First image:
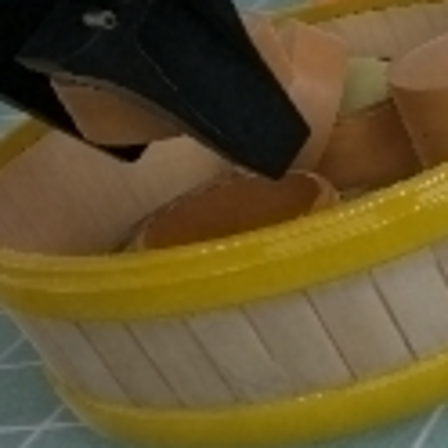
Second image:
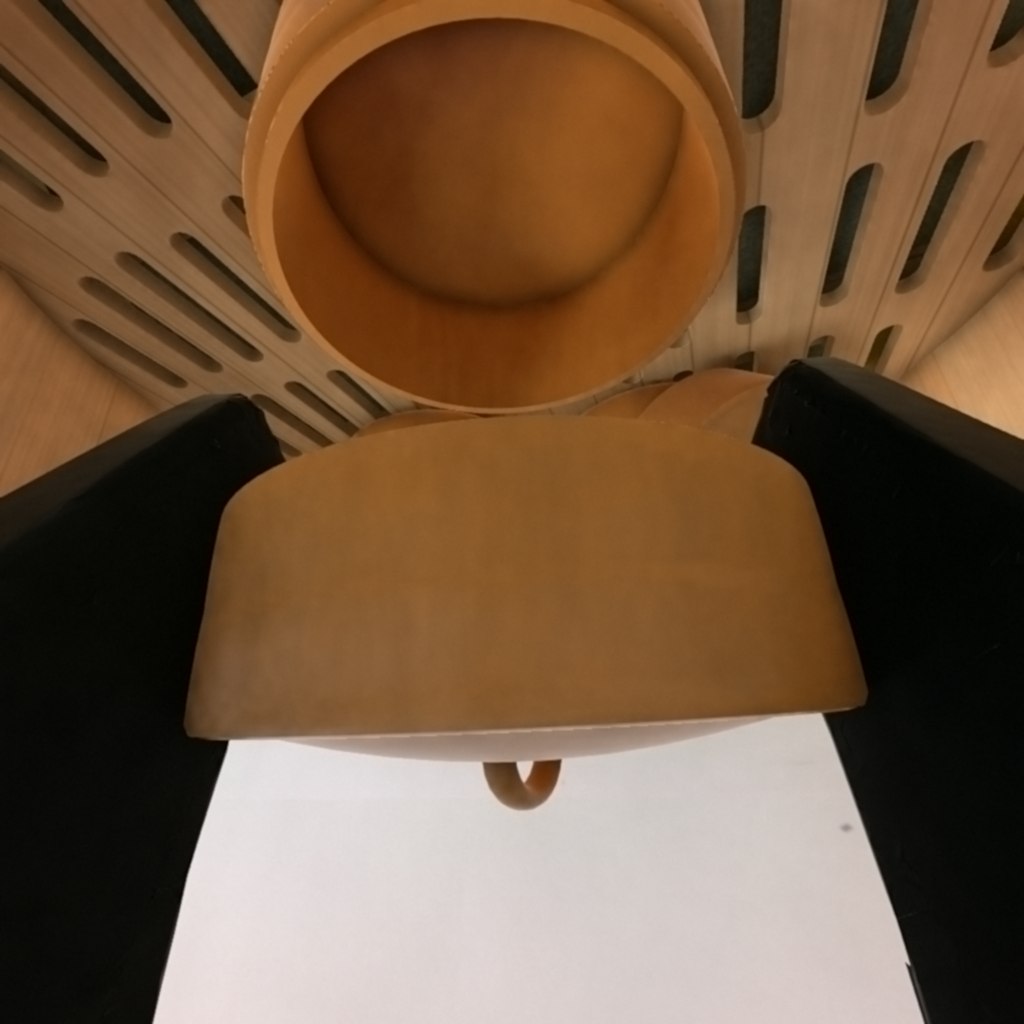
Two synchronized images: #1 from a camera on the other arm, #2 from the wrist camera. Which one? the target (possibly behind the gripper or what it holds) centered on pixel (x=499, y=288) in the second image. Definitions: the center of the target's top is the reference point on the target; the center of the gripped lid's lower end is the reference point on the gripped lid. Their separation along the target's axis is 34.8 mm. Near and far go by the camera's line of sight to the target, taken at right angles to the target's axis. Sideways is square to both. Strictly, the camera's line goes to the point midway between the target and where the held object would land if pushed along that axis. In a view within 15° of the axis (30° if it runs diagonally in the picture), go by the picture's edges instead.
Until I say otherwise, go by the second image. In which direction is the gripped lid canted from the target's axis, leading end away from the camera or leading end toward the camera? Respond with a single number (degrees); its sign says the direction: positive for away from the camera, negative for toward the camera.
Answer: -2

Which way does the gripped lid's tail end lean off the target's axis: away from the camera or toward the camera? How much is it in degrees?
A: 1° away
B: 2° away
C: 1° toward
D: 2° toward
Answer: B

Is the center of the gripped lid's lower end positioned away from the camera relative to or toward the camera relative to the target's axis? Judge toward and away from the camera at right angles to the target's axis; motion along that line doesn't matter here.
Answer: Away

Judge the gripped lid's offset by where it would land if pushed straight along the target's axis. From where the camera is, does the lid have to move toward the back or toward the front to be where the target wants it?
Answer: front
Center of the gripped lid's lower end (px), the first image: (191, 102)
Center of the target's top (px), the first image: (233, 213)
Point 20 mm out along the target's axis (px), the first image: (199, 157)
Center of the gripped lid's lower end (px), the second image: (517, 555)
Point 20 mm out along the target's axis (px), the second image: (503, 415)
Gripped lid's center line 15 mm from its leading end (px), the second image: (523, 689)
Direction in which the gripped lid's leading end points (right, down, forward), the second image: [-0.04, -0.93, 0.36]
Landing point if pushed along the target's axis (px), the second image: (507, 328)
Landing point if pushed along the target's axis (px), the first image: (250, 201)

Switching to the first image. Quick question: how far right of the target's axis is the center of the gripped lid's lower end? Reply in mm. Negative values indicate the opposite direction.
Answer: 6.1

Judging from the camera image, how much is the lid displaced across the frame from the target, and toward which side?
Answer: 6.1 mm toward the right
